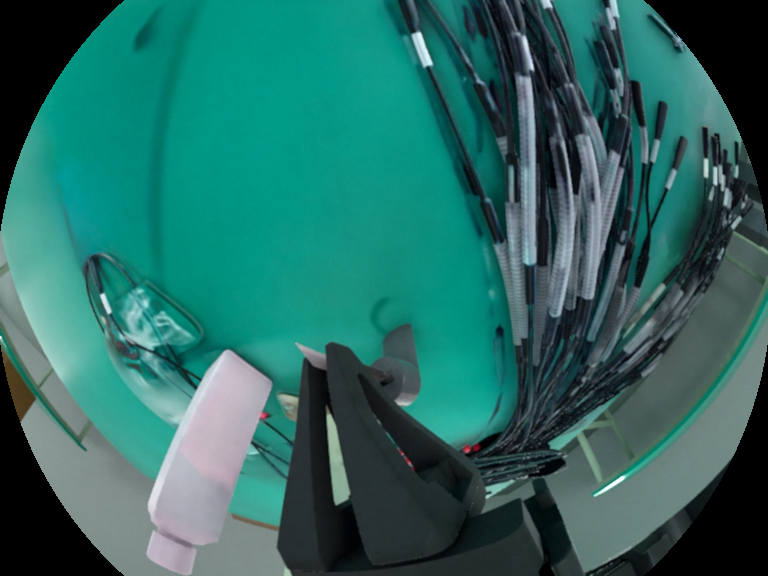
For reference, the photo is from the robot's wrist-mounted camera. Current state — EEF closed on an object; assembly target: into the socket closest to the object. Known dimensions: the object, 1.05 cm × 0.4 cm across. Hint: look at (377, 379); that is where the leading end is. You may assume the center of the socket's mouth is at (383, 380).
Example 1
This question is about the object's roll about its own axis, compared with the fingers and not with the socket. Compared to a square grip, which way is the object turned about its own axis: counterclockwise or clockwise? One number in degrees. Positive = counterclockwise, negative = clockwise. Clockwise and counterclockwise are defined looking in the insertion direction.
0
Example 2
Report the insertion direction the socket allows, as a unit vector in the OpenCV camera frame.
[0.62, 0.39, 0.68]
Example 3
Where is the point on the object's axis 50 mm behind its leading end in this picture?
(314, 358)
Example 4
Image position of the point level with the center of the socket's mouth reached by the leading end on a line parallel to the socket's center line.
(382, 380)
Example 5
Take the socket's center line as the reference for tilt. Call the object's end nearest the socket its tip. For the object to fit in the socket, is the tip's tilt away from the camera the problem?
Yes
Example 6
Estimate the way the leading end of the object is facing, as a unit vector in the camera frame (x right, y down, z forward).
[0.46, 0.44, 0.78]
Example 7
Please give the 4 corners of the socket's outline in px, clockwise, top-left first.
(372, 380), (390, 369), (394, 380), (375, 391)
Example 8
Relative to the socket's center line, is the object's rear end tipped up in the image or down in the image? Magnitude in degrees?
Up, 3°
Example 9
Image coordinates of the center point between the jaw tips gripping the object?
(326, 351)
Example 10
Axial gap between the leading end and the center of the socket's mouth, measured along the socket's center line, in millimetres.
3.8 mm
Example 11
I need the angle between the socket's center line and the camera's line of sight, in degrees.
40°
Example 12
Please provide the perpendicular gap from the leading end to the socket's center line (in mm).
0.5 mm
